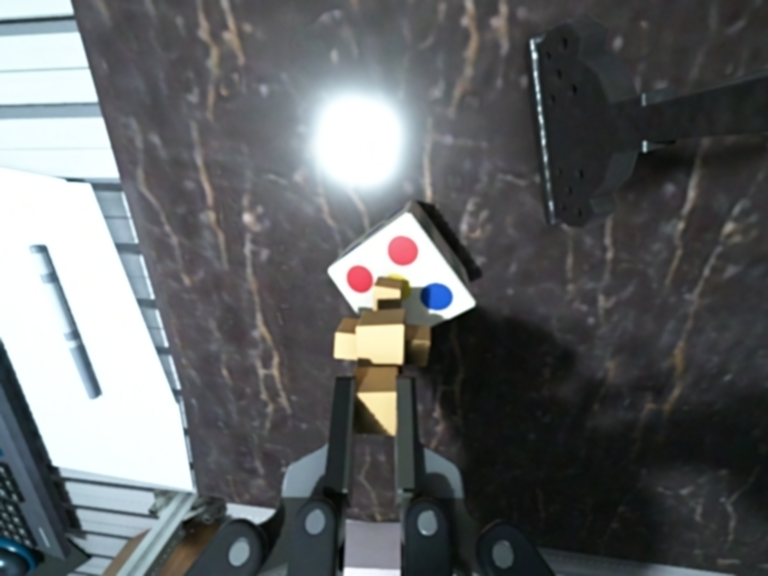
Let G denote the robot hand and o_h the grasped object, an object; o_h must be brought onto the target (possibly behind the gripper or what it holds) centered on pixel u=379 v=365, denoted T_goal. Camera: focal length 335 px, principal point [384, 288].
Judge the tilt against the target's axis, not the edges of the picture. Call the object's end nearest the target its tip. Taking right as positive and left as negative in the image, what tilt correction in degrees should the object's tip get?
7°

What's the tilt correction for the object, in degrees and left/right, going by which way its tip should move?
7° right

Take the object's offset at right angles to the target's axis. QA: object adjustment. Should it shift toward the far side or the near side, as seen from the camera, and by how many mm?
Near side, 8.8 mm

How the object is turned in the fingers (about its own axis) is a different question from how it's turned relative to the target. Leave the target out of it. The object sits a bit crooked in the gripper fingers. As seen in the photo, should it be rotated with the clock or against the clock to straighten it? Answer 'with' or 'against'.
with

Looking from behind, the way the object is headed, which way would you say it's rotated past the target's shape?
Counterclockwise.
